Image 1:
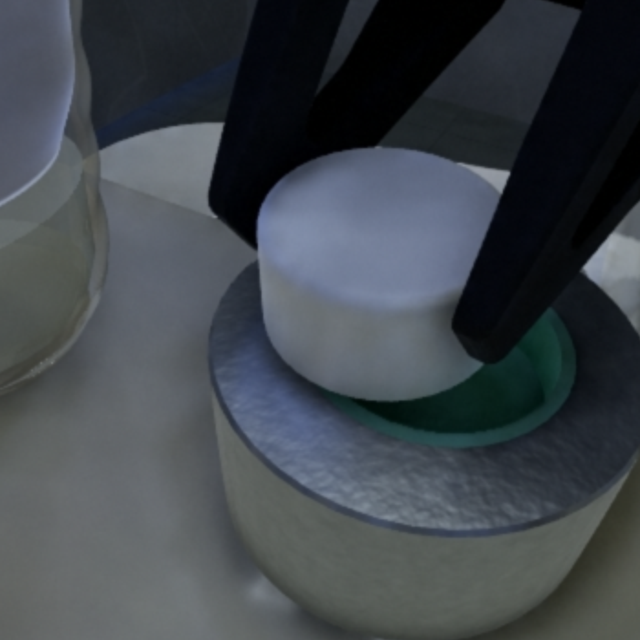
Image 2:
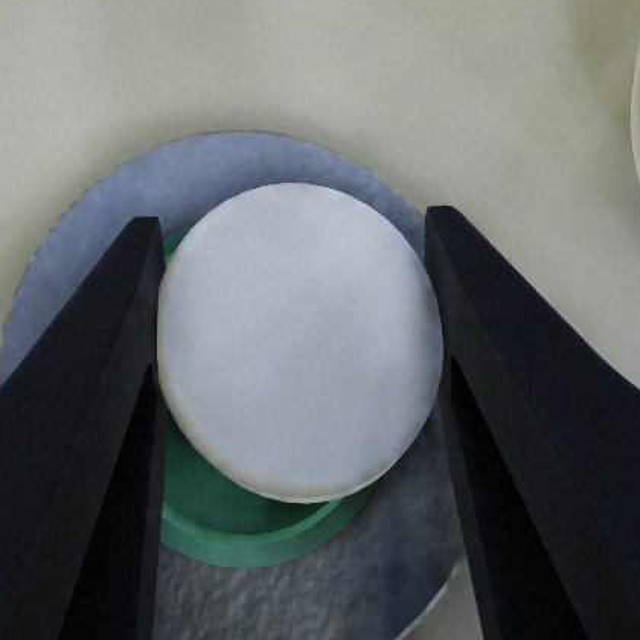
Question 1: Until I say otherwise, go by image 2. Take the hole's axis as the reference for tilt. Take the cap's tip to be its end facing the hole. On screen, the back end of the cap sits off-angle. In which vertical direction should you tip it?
Down
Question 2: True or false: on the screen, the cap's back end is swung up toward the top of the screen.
True
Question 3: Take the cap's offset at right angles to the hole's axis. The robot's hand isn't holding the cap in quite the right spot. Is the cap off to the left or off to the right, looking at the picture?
It's off to the right.
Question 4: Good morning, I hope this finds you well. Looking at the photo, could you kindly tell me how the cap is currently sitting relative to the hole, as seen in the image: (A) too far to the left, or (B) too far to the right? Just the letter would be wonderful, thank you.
B
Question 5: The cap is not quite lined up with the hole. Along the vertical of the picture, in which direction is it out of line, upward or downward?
Upward
